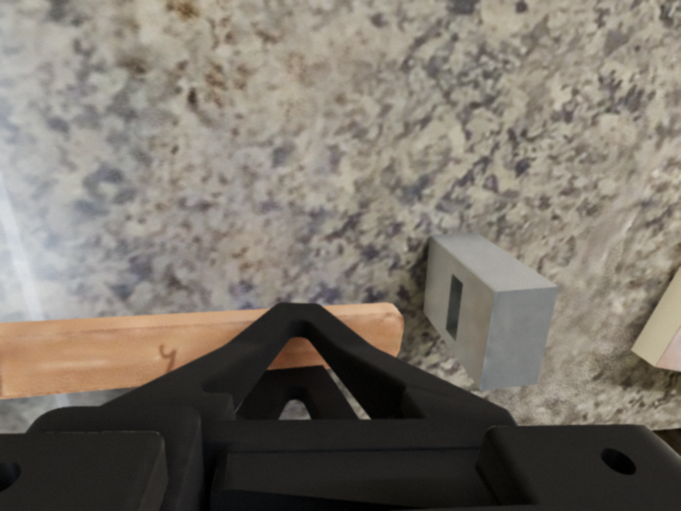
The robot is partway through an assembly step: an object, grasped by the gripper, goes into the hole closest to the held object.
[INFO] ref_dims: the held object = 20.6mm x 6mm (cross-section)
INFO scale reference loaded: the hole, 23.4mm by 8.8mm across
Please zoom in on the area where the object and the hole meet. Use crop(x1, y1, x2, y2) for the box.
crop(190, 120, 520, 450)
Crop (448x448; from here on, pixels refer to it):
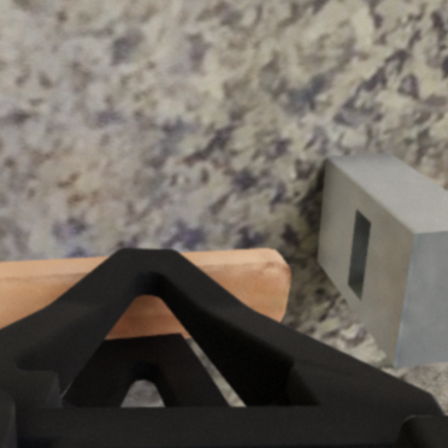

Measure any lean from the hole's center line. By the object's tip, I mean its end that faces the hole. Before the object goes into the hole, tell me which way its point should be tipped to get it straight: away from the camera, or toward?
Toward

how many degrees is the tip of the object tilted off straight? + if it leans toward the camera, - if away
-6°

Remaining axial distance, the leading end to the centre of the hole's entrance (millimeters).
22.5 mm

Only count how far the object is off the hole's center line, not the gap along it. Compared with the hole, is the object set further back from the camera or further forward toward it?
Further forward

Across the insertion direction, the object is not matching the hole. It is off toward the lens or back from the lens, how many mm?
Toward the lens, 3.1 mm.

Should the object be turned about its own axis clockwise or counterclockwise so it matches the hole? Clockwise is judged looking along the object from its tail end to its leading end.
Counterclockwise

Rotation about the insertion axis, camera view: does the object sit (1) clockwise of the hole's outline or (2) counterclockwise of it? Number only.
1

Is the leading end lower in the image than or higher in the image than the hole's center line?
Lower

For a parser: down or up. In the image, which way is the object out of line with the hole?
down

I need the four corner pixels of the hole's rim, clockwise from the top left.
(356, 208), (371, 222), (361, 301), (347, 284)

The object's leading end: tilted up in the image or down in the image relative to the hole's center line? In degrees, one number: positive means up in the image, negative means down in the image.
-1

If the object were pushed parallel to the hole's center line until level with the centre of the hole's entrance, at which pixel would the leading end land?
(367, 280)

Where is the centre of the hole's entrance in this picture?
(358, 255)

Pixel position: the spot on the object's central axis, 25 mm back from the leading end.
(187, 295)

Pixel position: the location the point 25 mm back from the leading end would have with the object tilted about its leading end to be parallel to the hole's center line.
(185, 298)

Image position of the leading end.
(283, 288)

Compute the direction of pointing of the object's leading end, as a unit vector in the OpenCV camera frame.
[0.96, -0.02, 0.26]

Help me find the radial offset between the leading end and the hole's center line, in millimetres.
7.4
